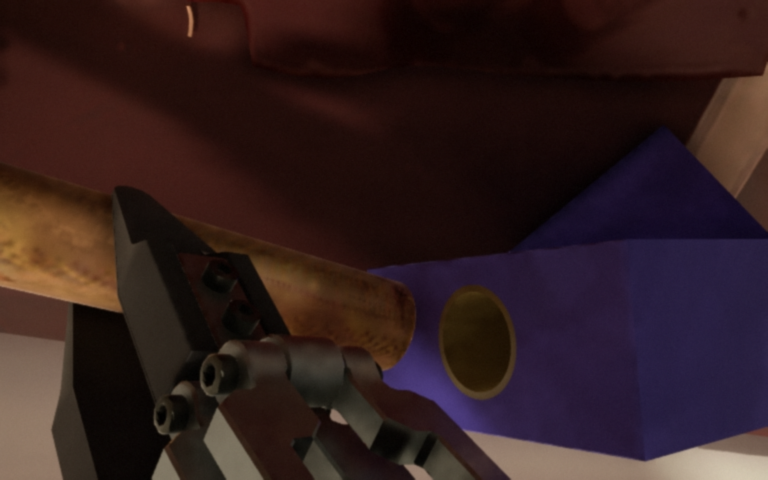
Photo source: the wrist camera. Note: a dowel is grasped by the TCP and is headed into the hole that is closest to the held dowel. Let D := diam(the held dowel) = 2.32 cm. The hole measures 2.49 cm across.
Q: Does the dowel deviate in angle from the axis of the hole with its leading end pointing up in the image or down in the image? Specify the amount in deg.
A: down, 16°
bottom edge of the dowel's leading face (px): (384,371)

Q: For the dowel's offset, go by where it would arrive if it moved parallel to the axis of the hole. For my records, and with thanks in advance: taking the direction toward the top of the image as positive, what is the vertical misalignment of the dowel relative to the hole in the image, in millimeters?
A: +6 mm

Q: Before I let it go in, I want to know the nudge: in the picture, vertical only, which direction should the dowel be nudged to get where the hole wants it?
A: Down
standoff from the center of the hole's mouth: 13 mm
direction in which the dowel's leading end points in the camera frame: [0.81, 0.27, 0.51]
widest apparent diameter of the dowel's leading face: 90 px
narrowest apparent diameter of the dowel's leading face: 49 px
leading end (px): (390,326)
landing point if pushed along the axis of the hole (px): (428,323)
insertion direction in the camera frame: [0.82, 0.00, 0.58]
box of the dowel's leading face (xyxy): [365, 282, 418, 370]
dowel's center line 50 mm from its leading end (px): (211,279)
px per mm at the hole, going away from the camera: 2.7

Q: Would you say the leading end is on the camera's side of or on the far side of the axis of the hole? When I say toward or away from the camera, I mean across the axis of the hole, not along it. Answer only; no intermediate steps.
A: far side

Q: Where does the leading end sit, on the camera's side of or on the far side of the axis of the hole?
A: far side
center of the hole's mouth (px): (474,341)

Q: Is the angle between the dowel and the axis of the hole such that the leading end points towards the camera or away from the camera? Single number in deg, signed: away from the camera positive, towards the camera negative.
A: 0
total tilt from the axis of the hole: 16°
